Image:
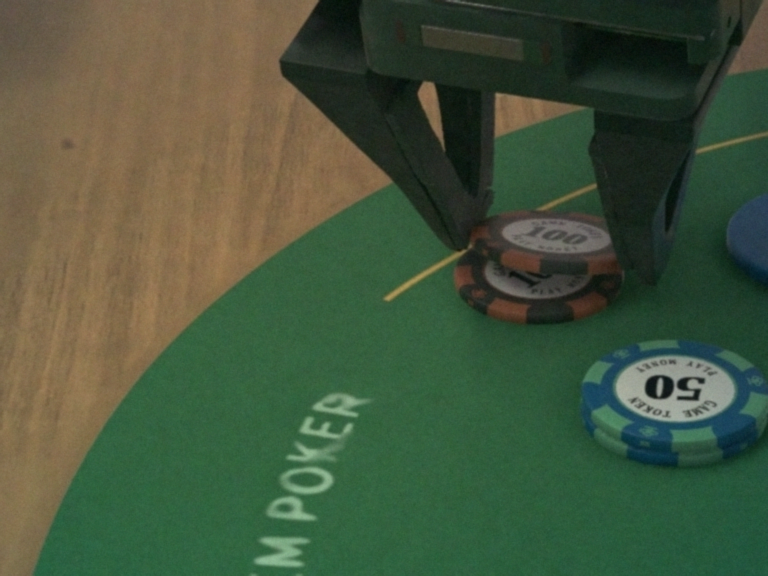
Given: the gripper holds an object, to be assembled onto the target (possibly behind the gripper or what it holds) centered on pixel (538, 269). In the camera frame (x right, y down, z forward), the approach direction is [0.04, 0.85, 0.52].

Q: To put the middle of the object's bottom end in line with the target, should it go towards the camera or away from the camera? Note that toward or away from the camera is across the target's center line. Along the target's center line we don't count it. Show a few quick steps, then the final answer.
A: Leading end at (555, 248), target at (538, 269)
Gap along the axis ≈ 6.6 mm
Pushed straight on, it lands at (555, 272)
Its miss has a component of 3.3 px towards the camera
Scale that way ≈ 2.2 px/mm
Offset = 3.3 / 2.2 = 1.5 mm
Answer: away
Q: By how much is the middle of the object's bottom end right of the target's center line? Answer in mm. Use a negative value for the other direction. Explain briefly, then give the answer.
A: Leading end at (555, 248), target at (538, 269)
Gap along the axis ≈ 6.6 mm
Pushed straight on, it lands at (555, 272)
Its miss has a component of 16.8 px right
Scale that way ≈ 4.27 px/mm
Offset = 16.8 / 4.27 = 3.9 mm
Answer: 3.9
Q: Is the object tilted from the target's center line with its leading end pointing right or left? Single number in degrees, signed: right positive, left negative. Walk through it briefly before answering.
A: Leading end at (555, 248)
10 mm back along its center line: (558, 207)
If it were straight, that would be at (555, 211)
The difference has a component of 3.4 px right
At about 4.34 px/mm, that's 3.4 / 4.34 = 0.8 mm
Its rear end leans asin(0.8 / 10) = 5° that way, so its leading end points left
Answer: -5
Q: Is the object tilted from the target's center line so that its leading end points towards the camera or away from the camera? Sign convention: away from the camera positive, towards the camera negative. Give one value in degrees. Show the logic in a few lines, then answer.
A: Leading end at (555, 248)
10 mm back along its center line: (558, 207)
If it were straight, that would be at (555, 211)
The difference has a component of 4.5 px away from the camera
At about 2.14 px/mm, that's 4.5 / 2.14 = 2.1 mm
Its rear end leans asin(2.1 / 10) = 12° that way, so its leading end points towards the camera
Answer: -12
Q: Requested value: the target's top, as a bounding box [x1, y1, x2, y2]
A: [455, 228, 623, 314]
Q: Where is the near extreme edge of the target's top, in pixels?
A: (538, 314)
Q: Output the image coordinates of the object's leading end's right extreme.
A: (640, 254)
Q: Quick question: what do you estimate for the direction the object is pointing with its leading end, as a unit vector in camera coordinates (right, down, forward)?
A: [-0.05, 0.94, 0.33]
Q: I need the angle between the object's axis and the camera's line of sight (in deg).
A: 72°
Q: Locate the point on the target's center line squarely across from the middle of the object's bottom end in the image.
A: (538, 245)
